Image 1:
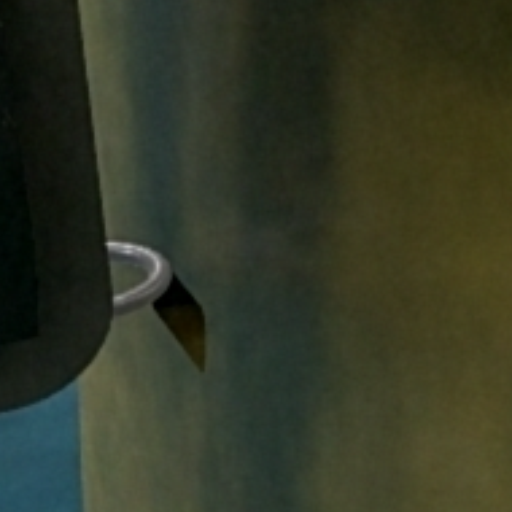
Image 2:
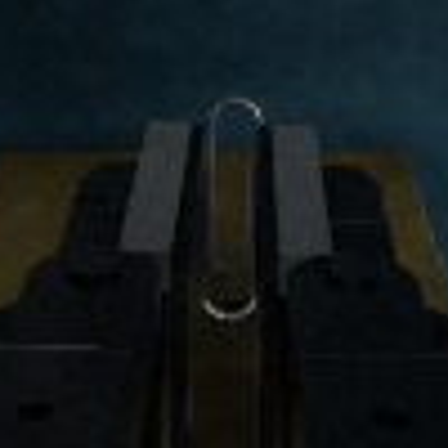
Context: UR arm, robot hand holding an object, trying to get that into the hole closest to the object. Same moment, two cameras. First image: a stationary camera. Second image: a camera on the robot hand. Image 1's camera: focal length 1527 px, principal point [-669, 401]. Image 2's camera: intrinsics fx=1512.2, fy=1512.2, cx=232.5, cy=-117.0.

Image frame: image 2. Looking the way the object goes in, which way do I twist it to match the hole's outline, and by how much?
Counterclockwise, 4°
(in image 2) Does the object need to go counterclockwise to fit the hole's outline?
Yes
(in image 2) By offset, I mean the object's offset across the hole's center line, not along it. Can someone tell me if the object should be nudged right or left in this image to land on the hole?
It should be nudged right.
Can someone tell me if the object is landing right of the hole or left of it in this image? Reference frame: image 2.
It's landing left of it.
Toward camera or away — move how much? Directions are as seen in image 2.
5 mm away from the camera.
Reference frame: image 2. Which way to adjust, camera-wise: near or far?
Far.
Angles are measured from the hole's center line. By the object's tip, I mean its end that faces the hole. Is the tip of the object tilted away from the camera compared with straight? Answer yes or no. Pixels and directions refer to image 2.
no
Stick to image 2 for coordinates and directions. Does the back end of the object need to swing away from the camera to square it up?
No
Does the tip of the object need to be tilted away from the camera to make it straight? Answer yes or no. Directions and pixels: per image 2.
yes
